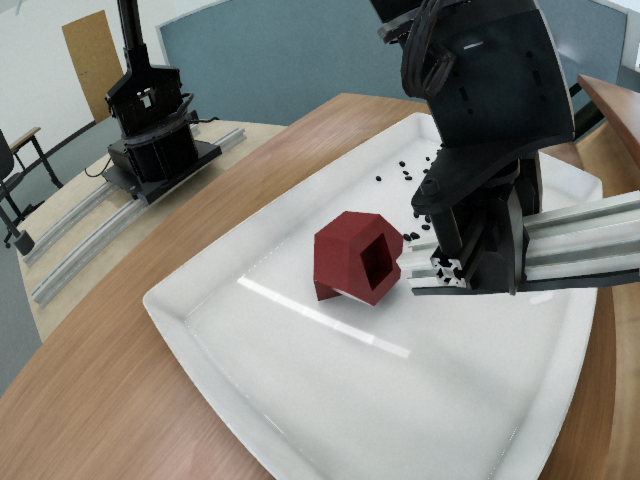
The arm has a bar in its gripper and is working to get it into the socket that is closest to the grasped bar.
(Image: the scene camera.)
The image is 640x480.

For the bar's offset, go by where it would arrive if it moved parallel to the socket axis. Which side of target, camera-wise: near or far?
Far.
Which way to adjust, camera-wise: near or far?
Near.
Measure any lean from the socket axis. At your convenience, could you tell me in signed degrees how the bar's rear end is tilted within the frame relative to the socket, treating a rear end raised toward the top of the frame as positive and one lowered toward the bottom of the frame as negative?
+14°
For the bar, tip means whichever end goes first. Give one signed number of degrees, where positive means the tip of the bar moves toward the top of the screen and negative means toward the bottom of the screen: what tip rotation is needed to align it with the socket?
14
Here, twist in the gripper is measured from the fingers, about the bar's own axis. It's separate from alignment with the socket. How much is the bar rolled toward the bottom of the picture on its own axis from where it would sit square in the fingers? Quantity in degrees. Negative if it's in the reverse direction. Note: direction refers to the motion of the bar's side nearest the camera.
-1
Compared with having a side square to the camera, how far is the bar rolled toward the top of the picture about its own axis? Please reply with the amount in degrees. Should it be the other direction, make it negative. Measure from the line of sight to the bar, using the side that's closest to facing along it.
-36
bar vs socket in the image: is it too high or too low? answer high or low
high
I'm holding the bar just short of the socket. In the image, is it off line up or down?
up
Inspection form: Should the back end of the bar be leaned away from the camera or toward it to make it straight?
The back end should be leaned 12° away from the camera.
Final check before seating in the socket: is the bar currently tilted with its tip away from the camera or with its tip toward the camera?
It is tilted with its tip 12° away from the camera.
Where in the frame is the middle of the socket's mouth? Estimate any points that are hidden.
[377, 262]
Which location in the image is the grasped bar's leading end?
[413, 267]
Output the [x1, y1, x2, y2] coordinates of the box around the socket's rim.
[358, 232, 394, 291]
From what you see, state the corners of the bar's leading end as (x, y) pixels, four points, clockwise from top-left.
[412, 239], [431, 272], [414, 296], [393, 262]
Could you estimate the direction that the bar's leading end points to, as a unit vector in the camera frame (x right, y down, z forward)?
[-0.49, 0.14, 0.86]
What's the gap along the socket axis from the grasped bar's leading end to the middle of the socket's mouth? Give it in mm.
24.6 mm
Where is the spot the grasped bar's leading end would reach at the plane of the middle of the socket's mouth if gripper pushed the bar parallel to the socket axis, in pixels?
[381, 260]
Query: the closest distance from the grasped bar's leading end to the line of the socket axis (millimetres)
3.6
